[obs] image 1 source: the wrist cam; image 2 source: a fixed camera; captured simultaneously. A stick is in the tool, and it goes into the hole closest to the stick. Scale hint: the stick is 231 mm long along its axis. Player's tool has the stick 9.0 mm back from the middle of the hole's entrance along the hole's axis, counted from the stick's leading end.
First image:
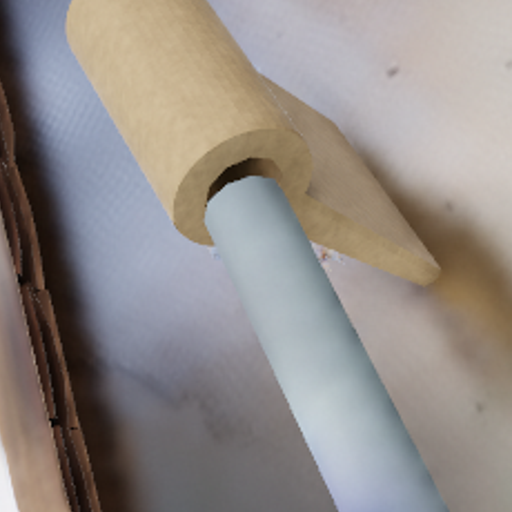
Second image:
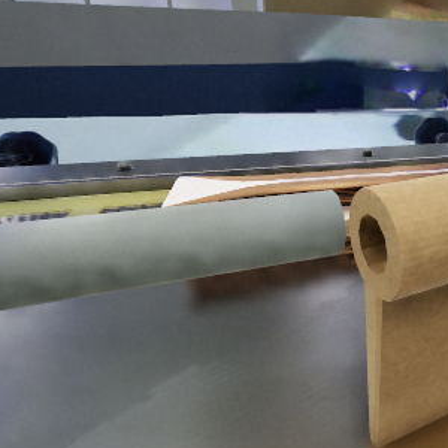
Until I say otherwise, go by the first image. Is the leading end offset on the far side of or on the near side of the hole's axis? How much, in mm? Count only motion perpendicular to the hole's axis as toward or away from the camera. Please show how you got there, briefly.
The first image: leading end at (244, 206), hole at (244, 189)
The second image: leading end at (335, 222), hole at (372, 244)
Let g be the gap along the axis, d the offset away from the first image's camera, and s the offset to the right in the first image
s ≈ -1.4 mm
In the first image it looks 2.1 mm out along the axis: 0.77 g + 0.64 d = 2.1
In the second image it looks -5.8 mm across the axis (down is positive): 0.61 d + 0.79 s = -5.8
Solving: g = 9.1 mm, d = -7.7 mm
Answer: Near side, 7.7 mm
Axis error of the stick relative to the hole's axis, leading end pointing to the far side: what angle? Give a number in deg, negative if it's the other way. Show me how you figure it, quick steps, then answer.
If it were straight, the stick would be seen about 51° from end-on
It's seen about 52° from end-on
Its rear end leans 52 - 51 = 1° to the far side, so its leading end points to the near side
Answer: -1
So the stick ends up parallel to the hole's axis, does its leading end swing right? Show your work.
Leading end at (244, 206)
30 mm back along its center line: (319, 360)
If it were straight, that would be at (335, 350)
The difference has a component of 18.6 px left
At about 7.19 px/mm, that's 18.6 / 7.19 = 2.6 mm
Its rear end leans asin(2.6 / 30) = 5° that way, so its leading end points right
Answer: No
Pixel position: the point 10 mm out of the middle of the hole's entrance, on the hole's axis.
(271, 232)
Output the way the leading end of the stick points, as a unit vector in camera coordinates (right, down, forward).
[-0.39, -0.78, 0.49]
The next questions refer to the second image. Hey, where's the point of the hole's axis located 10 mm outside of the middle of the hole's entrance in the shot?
(329, 254)
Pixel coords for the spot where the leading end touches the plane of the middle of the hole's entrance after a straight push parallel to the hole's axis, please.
(375, 214)
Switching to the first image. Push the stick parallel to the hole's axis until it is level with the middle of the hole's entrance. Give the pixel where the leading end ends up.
(219, 168)
